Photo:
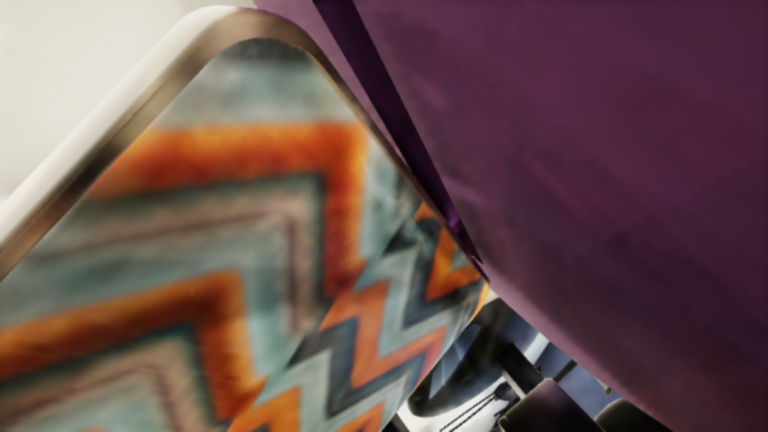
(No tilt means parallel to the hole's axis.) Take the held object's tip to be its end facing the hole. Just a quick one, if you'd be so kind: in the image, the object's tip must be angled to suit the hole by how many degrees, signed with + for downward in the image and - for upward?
+8°
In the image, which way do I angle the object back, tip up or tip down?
Tip down
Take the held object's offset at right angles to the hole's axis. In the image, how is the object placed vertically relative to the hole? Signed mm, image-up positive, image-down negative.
-7.1 mm
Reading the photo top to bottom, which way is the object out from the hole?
Toward the bottom
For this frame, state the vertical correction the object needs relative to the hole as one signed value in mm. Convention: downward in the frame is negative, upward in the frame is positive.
+7.1 mm
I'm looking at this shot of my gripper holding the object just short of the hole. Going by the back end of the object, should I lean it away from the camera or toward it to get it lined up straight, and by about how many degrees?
Away from the camera, 2°
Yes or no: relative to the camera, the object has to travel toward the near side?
No
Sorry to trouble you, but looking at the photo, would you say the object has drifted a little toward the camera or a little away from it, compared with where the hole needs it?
toward
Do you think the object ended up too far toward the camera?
Yes
